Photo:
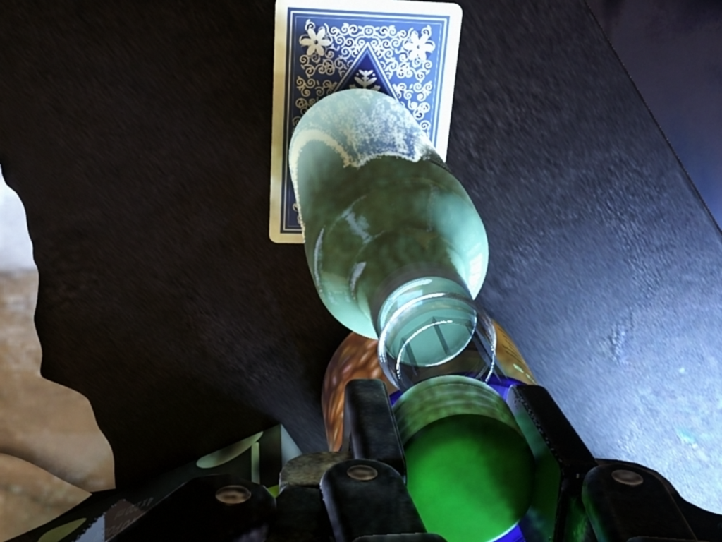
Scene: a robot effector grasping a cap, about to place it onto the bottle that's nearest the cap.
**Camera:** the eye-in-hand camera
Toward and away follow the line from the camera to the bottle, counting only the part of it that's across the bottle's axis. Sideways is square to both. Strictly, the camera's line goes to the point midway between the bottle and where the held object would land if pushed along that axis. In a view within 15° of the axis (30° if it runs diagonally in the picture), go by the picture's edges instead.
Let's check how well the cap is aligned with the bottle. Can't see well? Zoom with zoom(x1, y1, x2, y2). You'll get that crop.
zoom(300, 292, 550, 542)
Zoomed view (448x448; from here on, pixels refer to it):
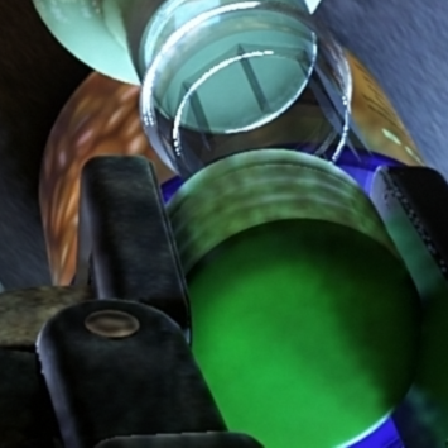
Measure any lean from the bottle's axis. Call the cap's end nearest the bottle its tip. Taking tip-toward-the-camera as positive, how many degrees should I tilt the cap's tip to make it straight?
12 degrees
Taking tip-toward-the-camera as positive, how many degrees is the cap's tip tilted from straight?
-12 degrees
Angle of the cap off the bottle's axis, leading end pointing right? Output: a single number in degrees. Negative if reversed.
0
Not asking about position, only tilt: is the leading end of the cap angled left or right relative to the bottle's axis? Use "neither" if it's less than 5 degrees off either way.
neither
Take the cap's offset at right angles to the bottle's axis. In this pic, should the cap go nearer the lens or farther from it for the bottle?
Nearer
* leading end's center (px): (266, 262)
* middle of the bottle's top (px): (281, 181)
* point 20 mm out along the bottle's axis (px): (328, 293)
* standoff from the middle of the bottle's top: 8 mm
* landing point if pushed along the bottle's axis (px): (249, 217)
